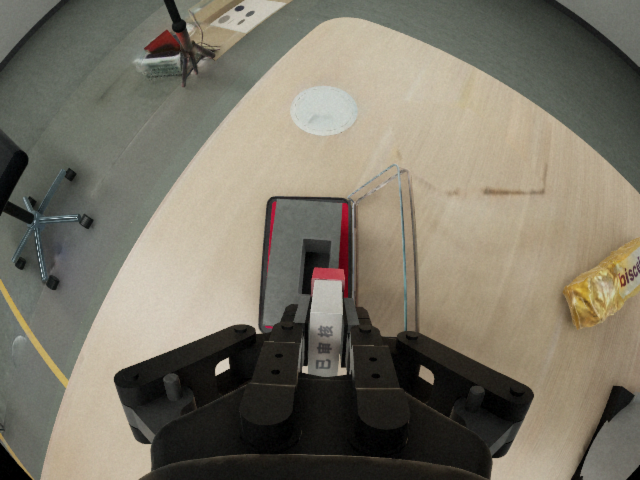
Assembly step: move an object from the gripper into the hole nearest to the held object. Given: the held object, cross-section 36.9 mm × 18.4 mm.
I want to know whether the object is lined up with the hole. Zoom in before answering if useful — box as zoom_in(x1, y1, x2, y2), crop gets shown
zoom_in(200, 160, 440, 400)
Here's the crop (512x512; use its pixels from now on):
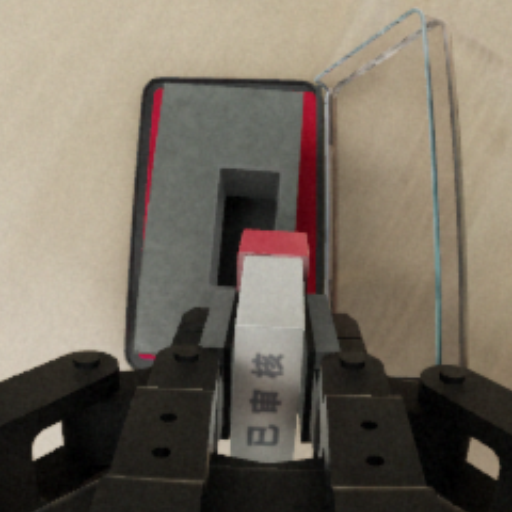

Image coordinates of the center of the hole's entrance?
(245, 227)

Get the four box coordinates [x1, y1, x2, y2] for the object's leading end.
[237, 228, 306, 347]

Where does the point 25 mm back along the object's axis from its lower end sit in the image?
(269, 324)

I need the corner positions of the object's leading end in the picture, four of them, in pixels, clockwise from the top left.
(243, 228), (306, 232), (297, 347), (237, 344)

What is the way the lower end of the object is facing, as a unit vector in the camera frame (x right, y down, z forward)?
[0.04, -0.18, 0.98]

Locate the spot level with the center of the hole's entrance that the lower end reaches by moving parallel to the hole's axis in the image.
(270, 293)

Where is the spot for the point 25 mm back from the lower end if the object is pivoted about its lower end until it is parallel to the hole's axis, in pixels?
(273, 281)

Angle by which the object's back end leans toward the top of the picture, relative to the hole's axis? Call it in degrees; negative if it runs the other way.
-26

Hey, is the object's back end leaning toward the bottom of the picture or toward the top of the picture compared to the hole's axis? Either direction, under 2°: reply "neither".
down

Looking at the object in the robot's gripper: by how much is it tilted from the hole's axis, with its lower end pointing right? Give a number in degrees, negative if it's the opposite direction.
2

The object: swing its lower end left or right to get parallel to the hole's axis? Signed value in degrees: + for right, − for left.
-2

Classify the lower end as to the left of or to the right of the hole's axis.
right

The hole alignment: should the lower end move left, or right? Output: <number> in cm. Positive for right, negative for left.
-0.8

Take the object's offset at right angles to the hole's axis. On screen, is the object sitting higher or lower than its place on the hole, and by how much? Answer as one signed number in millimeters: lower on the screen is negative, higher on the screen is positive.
-21 mm

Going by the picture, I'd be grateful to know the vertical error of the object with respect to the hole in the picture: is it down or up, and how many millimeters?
Down, 21 mm
